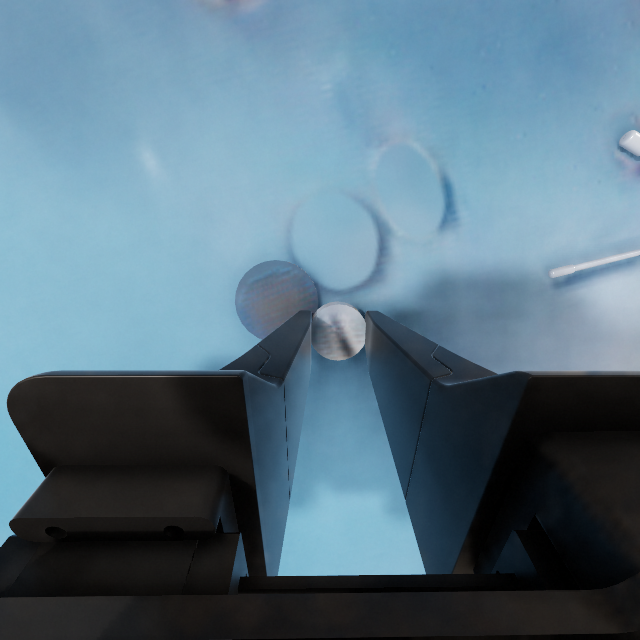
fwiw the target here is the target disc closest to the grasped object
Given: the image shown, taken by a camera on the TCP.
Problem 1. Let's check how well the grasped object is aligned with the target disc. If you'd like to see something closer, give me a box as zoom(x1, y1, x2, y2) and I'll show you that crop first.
zoom(160, 170, 530, 540)
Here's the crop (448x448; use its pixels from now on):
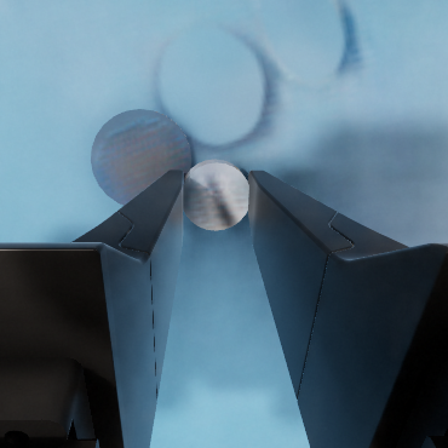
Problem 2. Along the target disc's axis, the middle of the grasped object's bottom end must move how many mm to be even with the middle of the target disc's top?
Can't tell exactly from nearly end-on: roughly 0 to 12 mm. A side view would help.
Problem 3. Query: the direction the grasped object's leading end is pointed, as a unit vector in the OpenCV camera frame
[-0.02, -0.23, 0.97]
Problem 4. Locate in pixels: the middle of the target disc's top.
[141, 160]
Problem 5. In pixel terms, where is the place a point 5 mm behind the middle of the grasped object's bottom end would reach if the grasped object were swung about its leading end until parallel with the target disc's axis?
[215, 195]
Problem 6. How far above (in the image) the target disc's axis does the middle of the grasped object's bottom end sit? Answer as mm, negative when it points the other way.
-9.4
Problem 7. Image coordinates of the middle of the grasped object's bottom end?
[214, 192]
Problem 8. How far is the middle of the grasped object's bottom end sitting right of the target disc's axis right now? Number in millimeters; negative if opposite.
21.7
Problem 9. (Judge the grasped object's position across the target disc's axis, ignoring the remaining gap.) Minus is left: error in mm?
21.7 mm
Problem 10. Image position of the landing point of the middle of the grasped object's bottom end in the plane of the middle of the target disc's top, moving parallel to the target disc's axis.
[213, 190]
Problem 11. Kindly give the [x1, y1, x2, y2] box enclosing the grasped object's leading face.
[180, 159, 247, 223]
